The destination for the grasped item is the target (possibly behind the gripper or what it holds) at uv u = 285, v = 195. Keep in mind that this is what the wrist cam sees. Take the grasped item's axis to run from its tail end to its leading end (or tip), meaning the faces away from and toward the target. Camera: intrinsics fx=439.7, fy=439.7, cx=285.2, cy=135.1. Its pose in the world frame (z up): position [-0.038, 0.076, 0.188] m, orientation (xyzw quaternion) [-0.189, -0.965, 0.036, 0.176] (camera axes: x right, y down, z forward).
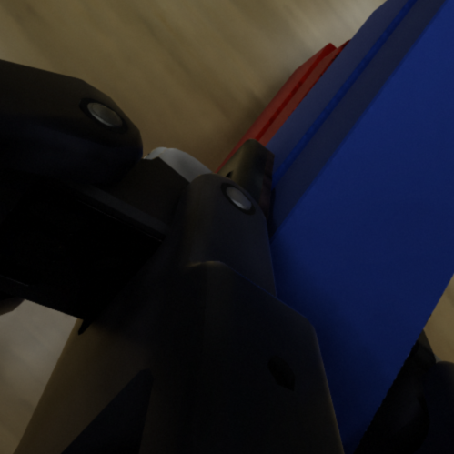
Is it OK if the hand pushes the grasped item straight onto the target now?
Yes. It's lined up and straight, so slide it straight on.

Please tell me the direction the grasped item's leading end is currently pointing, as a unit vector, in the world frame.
[-0.01, 0.02, -1.00]

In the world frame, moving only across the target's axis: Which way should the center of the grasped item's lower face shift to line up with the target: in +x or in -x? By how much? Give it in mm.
0.0 mm

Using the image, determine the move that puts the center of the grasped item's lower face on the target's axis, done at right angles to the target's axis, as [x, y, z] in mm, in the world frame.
[0.0, 0.5, 0.0]
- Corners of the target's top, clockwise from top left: (355, 26), (413, 81), (194, 411), (107, 352)
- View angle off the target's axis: 19°
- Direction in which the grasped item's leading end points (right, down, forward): [-0.31, 0.15, 0.94]
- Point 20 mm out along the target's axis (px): (309, 194)
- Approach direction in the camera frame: [-0.33, 0.14, 0.94]
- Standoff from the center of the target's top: 10.9 mm
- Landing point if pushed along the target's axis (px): (284, 193)
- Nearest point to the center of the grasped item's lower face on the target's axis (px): (297, 194)
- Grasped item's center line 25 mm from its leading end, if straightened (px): (334, 191)
